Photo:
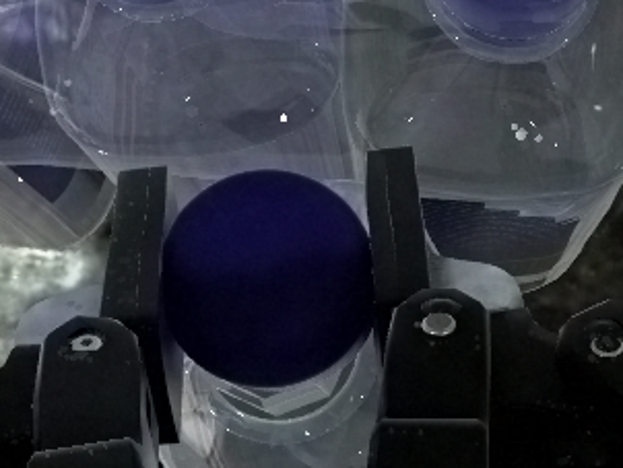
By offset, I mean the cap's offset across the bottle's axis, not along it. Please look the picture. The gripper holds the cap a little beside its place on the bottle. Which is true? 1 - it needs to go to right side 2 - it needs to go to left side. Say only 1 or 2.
2
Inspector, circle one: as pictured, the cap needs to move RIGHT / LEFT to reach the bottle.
Left
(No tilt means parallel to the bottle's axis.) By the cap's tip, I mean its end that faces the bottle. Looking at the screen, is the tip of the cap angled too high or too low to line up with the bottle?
Too high
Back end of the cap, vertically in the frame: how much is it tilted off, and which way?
3°, down
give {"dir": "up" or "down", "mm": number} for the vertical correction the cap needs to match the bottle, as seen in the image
{"dir": "down", "mm": 4.9}
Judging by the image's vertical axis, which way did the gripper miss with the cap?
Up
